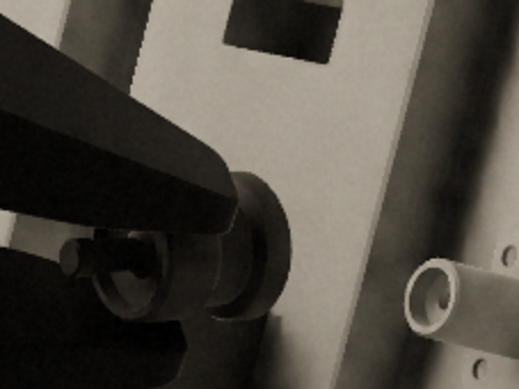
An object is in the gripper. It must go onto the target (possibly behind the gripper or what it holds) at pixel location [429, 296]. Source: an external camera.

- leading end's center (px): [246, 245]
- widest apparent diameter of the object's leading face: 148 px
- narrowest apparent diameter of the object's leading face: 94 px
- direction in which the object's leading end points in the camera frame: [0.78, -0.09, 0.61]
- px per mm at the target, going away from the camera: 6.4

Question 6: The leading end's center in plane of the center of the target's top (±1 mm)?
no
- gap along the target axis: 0.026 m
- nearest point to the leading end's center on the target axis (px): [241, 249]
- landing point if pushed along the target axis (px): [434, 292]

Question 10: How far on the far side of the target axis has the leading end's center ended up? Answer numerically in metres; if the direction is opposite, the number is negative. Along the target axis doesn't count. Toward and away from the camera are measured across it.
-0.001

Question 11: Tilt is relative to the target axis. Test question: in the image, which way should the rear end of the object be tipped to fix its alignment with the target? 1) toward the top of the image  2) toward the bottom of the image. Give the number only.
1

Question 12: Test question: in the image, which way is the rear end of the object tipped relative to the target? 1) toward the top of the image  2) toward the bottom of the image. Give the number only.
2
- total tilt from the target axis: 14°
